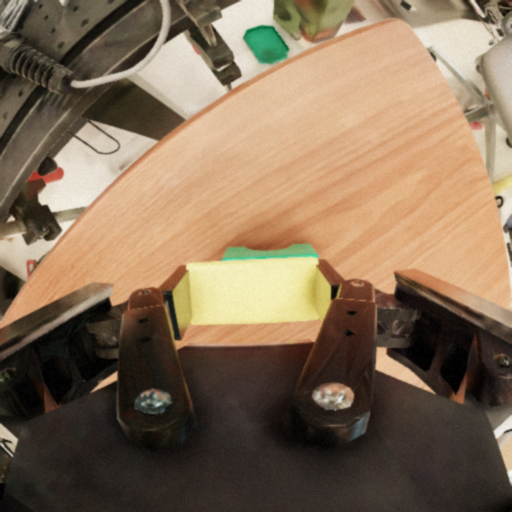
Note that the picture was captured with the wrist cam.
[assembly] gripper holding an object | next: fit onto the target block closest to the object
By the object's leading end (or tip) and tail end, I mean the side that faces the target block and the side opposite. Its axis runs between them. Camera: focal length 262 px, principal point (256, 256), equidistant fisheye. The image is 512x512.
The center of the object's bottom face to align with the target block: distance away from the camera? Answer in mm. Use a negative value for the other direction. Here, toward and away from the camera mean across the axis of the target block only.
8
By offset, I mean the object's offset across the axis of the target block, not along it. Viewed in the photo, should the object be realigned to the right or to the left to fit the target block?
Right
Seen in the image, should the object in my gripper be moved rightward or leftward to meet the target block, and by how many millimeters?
Rightward, 10 mm
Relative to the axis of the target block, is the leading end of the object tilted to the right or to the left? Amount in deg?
Left, 1°
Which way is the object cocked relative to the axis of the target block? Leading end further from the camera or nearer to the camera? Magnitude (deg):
Further, 14°
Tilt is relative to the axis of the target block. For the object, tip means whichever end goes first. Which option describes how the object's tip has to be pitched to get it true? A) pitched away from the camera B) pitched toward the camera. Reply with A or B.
B
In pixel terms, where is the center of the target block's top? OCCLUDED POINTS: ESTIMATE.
(271, 278)
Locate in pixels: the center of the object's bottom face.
(253, 288)
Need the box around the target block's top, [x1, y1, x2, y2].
[220, 253, 319, 301]
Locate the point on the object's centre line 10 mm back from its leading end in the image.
(252, 291)
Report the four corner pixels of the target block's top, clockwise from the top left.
(220, 258), (319, 253), (318, 296), (225, 301)
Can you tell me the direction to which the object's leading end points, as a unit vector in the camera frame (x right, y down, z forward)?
[0.01, -0.03, 1.00]
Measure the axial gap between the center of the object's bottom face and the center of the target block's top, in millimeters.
33 mm
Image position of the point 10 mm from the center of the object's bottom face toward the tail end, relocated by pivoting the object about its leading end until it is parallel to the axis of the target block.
(252, 296)
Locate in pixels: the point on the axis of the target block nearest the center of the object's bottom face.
(273, 301)
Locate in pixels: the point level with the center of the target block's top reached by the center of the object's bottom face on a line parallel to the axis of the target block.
(254, 267)
